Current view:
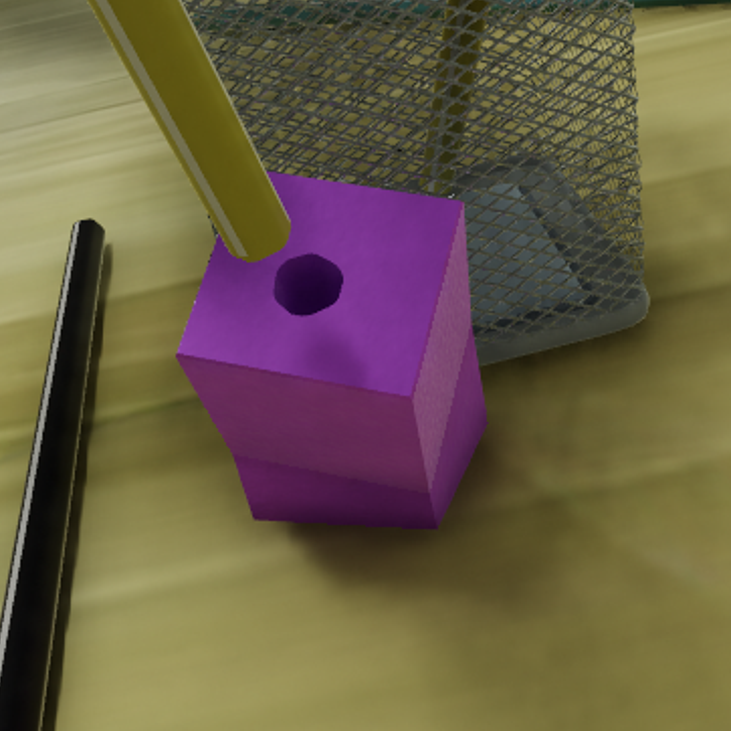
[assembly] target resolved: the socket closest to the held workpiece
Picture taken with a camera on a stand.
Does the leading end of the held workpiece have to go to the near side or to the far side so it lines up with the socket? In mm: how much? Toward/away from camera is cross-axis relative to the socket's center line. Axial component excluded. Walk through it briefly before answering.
Leading end at [260, 237], socket at [307, 284]
Gap along the axis ≈ 13.9 mm
Pushed straight in, it lands at [281, 296]
Its miss has a component of 3.9 px to the near side
Scale that way ≈ 7.01 px/mm
Offset = 3.9 / 7.01 = 0.6 mm
Answer: 0.6 mm to the far side
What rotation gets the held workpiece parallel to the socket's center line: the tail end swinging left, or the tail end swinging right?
Right
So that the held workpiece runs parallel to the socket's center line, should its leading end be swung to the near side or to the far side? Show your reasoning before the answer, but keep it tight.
If it were straight, the held workpiece would be seen about 34° from end-on
It's seen about 50° from end-on
Its tail end leans 50 - 34 = 16° to the far side, so its leading end points to the near side
Answer: Far side
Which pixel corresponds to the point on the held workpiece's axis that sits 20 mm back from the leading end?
[187, 100]
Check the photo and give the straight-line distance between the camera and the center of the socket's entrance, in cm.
14.6 cm
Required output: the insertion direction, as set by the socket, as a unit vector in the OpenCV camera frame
[0.10, 0.43, 0.90]
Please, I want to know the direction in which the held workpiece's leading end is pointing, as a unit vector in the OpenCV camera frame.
[0.28, 0.60, 0.75]
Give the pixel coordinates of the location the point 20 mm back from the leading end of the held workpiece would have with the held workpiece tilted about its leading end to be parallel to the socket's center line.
[221, 128]
